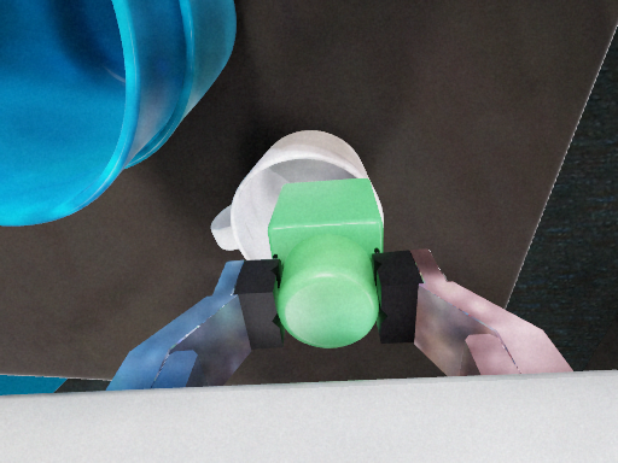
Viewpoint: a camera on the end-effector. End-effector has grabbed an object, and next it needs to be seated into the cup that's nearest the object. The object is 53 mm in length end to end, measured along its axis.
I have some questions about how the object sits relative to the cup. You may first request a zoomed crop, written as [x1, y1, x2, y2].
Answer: [160, 0, 540, 380]
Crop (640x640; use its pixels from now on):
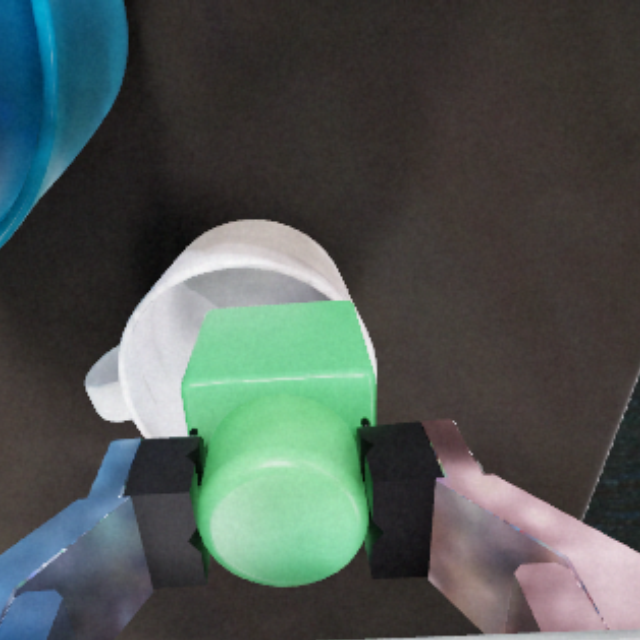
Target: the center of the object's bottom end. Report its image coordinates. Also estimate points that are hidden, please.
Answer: (283, 370)
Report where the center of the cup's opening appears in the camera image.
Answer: (244, 384)
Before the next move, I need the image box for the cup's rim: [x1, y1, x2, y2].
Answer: [125, 268, 367, 478]
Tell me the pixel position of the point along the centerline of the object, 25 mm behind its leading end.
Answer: (282, 428)
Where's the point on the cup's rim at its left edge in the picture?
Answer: (122, 374)
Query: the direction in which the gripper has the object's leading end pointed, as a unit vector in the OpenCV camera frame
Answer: [0.05, -0.46, 0.88]
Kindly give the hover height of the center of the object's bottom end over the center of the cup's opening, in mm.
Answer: 8
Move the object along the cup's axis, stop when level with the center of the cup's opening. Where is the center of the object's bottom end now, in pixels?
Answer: (283, 352)
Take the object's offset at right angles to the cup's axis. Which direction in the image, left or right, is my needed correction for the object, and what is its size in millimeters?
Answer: Left, 9 mm
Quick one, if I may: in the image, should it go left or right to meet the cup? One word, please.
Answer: left
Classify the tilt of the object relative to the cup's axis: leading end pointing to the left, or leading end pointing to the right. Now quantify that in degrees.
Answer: 0°
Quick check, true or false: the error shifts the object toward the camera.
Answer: True
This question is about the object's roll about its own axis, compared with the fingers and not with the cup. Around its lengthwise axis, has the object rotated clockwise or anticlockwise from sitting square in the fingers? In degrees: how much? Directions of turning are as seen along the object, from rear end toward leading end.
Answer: 0°
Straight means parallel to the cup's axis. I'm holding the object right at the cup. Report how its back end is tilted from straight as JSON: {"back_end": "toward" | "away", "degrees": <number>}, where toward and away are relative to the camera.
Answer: {"back_end": "toward", "degrees": 5}
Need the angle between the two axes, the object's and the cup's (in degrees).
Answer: 5
